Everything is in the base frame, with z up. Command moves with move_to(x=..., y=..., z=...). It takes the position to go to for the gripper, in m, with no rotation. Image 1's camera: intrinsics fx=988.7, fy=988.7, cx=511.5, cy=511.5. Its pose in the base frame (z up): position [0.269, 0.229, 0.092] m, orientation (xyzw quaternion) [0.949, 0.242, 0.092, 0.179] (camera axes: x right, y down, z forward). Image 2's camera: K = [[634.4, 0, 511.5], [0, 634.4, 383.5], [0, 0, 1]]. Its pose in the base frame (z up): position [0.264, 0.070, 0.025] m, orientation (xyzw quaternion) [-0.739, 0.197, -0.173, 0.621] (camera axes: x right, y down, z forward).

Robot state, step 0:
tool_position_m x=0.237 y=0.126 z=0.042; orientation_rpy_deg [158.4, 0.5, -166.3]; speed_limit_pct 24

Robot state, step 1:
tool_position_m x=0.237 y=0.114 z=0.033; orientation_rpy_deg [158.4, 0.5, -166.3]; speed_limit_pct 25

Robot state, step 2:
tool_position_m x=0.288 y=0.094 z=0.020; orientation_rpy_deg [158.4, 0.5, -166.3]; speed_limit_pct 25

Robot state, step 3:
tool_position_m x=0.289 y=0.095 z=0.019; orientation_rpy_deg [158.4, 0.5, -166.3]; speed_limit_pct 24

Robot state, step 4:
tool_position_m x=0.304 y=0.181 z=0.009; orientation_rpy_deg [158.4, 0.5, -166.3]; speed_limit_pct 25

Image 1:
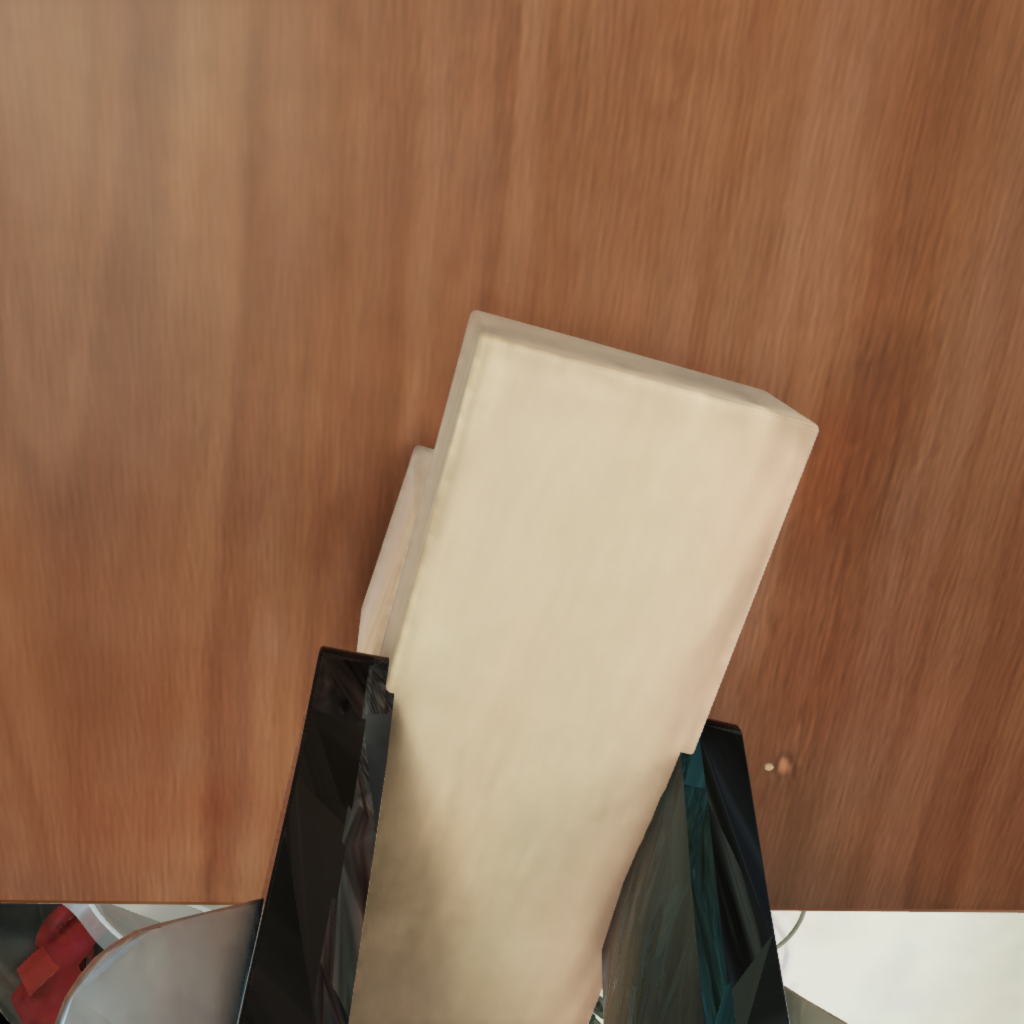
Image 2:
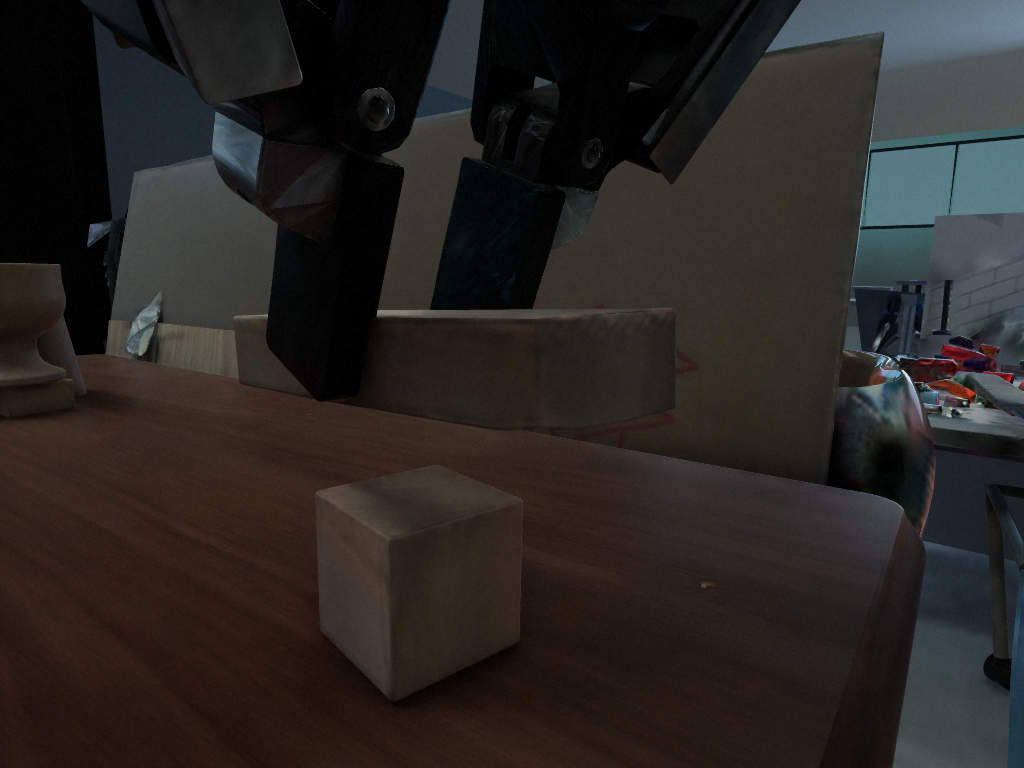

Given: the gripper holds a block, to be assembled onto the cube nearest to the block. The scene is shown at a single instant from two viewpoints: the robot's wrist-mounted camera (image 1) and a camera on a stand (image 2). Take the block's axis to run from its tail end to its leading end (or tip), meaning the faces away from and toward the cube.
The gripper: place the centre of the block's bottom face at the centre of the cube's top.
move_to(x=0.304, y=0.182, z=-0.010)
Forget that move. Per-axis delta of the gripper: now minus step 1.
x=0.067 y=0.067 z=-0.024
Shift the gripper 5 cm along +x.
move_to(x=0.354, y=0.181, z=0.009)
